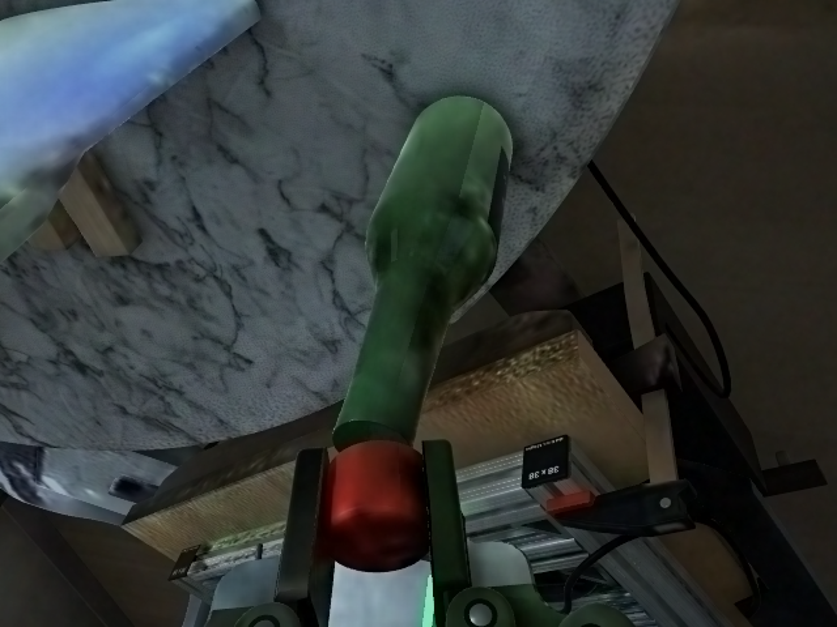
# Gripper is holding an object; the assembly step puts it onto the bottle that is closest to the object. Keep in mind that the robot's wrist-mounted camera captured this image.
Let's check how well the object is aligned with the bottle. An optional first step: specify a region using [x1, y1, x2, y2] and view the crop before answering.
[280, 360, 510, 590]
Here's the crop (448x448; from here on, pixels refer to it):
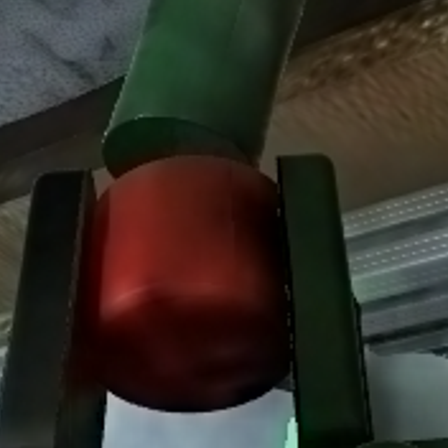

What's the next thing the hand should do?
Swing the object's rear end 12.4 degrees left and 7.4 degrees farther from the camera, pivoting on its leading end. Shift the object 3.8 mm left and 5.9 mm farther from the camera. Then push it straight on.
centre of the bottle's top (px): (177, 168)
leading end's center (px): (193, 222)
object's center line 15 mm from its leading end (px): (193, 330)
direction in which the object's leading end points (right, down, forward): [-0.06, -0.59, 0.80]
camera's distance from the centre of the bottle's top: 16.1 cm
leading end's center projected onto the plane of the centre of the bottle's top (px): (213, 150)
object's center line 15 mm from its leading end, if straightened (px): (162, 334)
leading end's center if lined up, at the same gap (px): (156, 239)
